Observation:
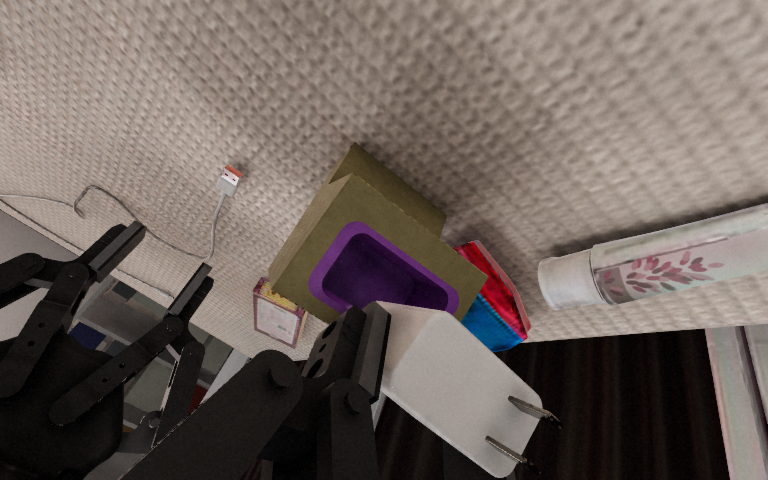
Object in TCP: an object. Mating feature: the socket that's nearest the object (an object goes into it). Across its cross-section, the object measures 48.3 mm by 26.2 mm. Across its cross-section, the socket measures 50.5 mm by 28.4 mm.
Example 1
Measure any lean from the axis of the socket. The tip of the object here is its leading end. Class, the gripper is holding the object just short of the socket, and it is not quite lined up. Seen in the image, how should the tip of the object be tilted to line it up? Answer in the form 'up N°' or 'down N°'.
up 8°

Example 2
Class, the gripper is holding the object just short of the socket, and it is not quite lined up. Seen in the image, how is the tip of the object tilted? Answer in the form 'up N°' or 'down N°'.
down 8°

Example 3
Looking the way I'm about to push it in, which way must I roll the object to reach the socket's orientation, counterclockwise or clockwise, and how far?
Counterclockwise, 7°.

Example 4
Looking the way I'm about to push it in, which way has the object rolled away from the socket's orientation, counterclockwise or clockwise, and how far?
Clockwise, 7°.

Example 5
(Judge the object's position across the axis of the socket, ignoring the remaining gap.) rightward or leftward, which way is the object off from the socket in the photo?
rightward

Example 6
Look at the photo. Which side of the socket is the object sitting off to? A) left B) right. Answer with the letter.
B

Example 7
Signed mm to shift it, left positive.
2.4 mm

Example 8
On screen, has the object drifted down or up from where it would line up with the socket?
Down

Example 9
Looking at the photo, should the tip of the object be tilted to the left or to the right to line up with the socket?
To the right.

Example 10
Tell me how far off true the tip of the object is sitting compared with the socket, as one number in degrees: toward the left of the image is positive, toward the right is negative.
5°

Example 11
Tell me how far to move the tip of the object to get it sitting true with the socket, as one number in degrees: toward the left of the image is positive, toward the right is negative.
-5°
